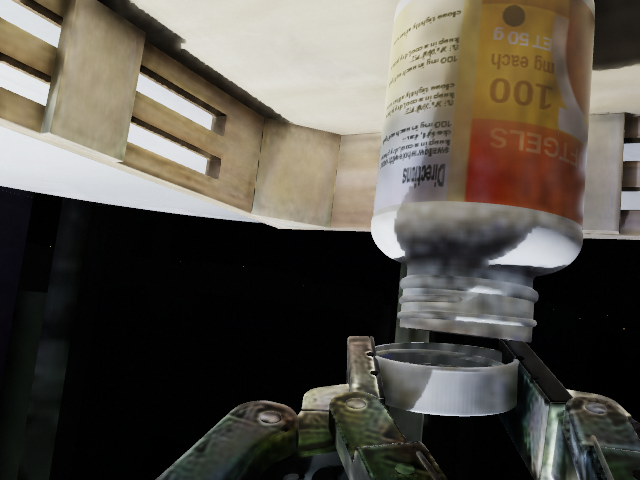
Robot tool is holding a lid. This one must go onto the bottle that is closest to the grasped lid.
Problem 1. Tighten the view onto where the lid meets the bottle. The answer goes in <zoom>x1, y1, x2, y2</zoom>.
<zoom>280, 180, 580, 480</zoom>
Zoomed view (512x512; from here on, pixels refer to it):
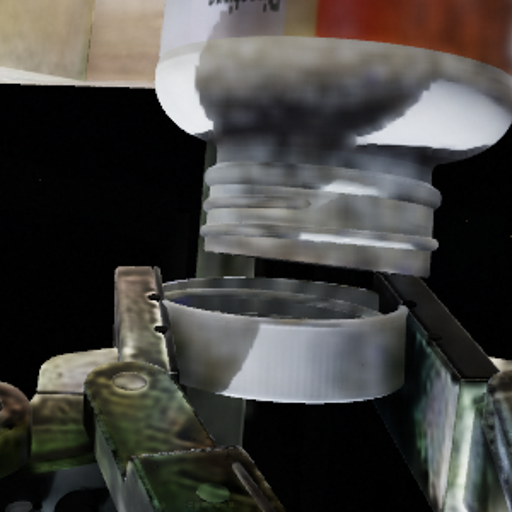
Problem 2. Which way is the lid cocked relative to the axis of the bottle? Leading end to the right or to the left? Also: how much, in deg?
3.8 degrees left
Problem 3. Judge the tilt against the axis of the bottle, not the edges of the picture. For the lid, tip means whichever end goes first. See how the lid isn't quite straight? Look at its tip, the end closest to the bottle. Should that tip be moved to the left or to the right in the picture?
Right
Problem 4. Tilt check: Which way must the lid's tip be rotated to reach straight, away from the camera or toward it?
The tip must be rotated 7.9° away from the camera.
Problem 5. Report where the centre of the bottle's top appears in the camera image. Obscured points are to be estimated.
(313, 264)
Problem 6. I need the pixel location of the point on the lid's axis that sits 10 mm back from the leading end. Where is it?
(274, 359)
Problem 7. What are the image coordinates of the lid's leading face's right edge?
(407, 304)
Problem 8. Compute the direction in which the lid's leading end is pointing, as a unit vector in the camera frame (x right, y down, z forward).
[0.02, -1.00, 0.03]
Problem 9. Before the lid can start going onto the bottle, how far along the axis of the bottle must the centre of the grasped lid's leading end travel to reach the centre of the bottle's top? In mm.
5.8 mm
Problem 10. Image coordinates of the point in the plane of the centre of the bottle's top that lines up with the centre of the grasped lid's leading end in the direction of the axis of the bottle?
(278, 260)
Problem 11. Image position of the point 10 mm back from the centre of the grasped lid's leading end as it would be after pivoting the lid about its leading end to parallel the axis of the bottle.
(269, 360)
